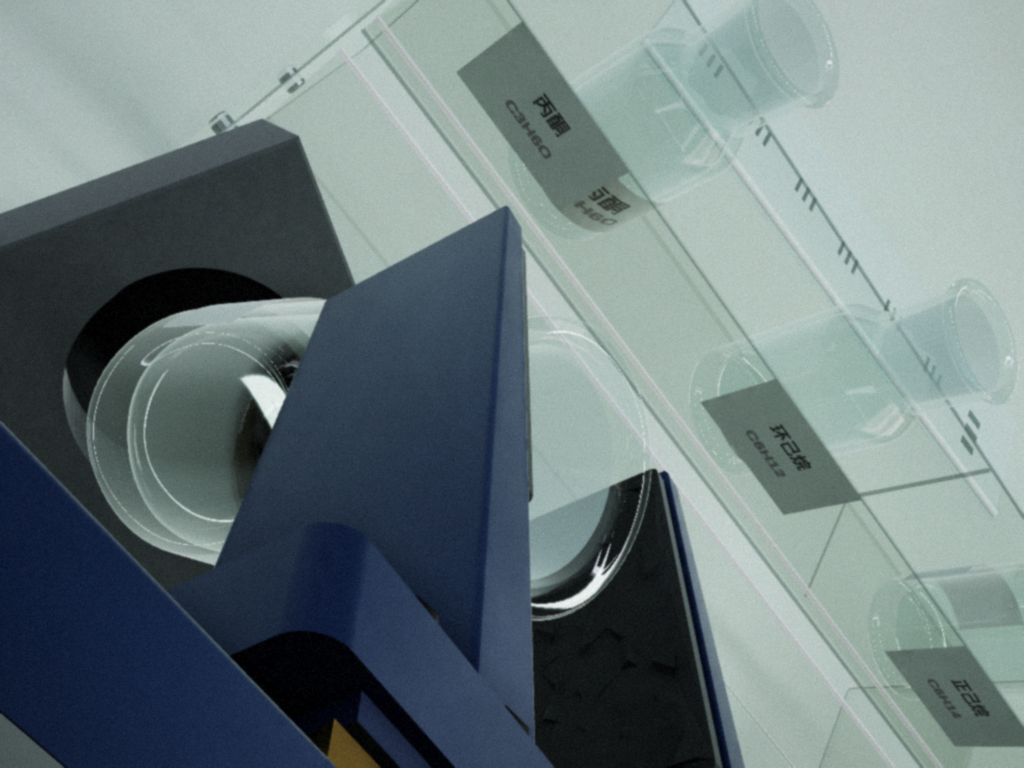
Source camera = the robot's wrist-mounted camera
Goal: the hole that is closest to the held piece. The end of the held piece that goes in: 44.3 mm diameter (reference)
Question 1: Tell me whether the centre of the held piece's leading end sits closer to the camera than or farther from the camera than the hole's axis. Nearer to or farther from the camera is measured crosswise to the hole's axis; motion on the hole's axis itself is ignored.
Farther
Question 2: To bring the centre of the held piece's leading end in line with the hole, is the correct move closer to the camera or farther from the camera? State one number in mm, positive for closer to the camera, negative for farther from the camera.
3
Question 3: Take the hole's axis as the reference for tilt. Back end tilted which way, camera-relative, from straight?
Toward the camera.
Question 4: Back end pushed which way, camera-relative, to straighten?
Away from the camera.
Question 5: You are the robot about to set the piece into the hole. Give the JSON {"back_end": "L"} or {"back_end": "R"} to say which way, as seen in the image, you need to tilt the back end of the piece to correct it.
{"back_end": "L"}
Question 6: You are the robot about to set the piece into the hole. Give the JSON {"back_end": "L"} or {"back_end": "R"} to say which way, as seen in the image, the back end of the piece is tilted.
{"back_end": "R"}
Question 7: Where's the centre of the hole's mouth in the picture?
[198, 392]
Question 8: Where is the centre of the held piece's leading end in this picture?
[206, 430]
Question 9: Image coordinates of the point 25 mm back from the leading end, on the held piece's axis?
[277, 438]
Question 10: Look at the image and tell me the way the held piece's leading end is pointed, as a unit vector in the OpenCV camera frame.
[-0.67, -0.02, 0.74]
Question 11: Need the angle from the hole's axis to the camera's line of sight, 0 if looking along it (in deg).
18
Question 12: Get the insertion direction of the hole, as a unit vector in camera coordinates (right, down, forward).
[-0.36, -0.29, 0.89]
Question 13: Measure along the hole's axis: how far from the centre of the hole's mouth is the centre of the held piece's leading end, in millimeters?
12 mm
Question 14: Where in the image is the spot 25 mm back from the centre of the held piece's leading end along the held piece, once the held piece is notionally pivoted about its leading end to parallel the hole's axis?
[223, 482]
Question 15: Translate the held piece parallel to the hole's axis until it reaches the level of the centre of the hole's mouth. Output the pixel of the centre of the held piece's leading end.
[199, 409]
